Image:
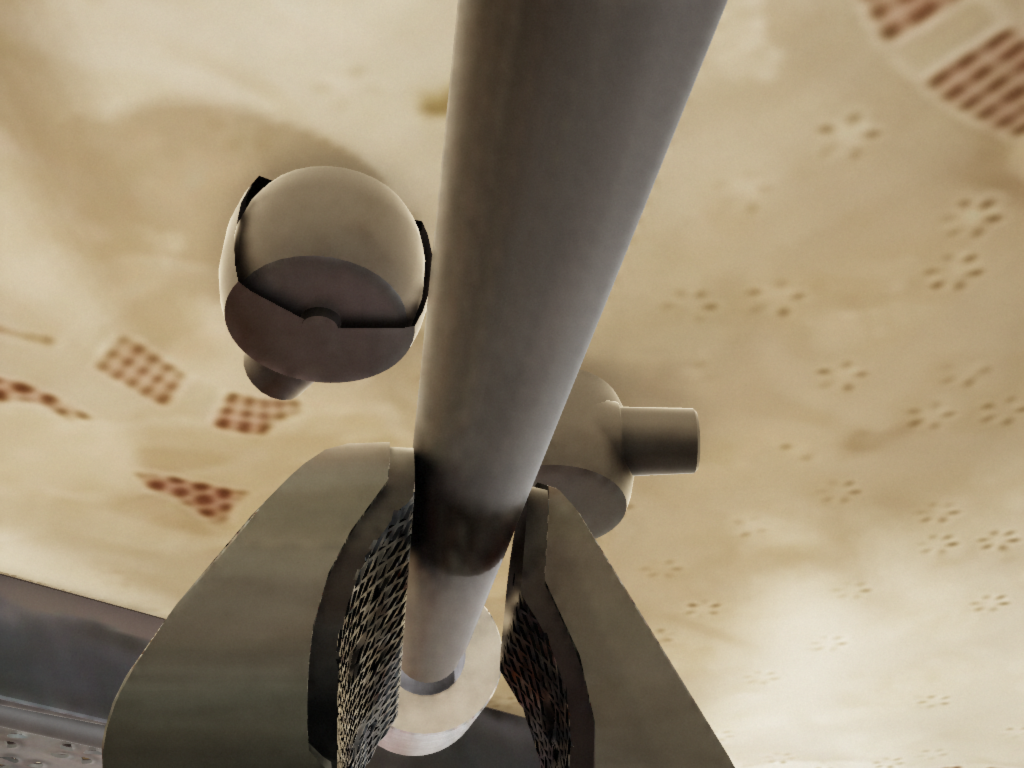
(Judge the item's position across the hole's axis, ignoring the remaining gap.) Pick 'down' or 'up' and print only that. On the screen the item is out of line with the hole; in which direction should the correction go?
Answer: up
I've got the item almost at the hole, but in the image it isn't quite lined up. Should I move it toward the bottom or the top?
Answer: top
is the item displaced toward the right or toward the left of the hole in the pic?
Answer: toward the left
